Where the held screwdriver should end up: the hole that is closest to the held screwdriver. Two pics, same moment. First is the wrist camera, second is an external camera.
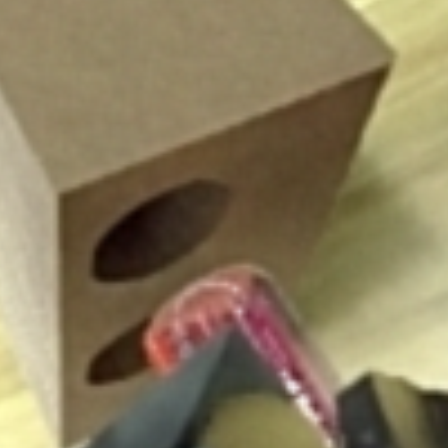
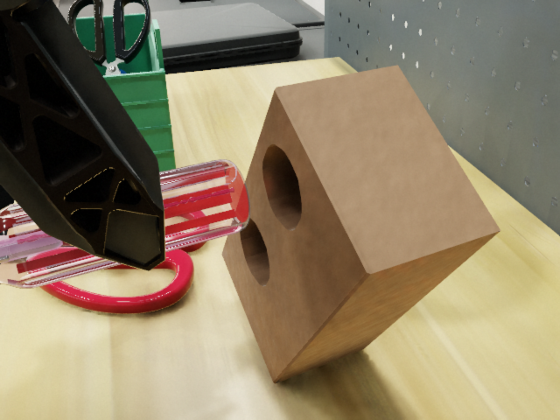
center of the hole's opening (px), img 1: [163, 233]
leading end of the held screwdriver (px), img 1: [201, 301]
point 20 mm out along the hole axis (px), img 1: [226, 336]
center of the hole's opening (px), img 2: [281, 188]
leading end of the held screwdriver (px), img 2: [239, 193]
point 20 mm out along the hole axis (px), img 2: [220, 203]
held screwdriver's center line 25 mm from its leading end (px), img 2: [156, 213]
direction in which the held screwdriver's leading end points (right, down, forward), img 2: [0.89, -0.24, 0.38]
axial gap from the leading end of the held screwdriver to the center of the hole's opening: 13.8 mm
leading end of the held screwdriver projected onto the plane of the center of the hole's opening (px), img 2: [281, 182]
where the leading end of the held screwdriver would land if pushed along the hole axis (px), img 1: [158, 231]
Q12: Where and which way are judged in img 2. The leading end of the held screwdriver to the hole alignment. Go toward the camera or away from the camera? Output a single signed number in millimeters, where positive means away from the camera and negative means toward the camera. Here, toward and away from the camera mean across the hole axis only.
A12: 0.8
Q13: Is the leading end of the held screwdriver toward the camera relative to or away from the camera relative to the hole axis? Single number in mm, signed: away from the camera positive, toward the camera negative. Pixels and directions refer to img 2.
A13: -0.8
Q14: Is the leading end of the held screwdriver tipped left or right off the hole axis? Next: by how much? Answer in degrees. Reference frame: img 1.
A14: 0 degrees
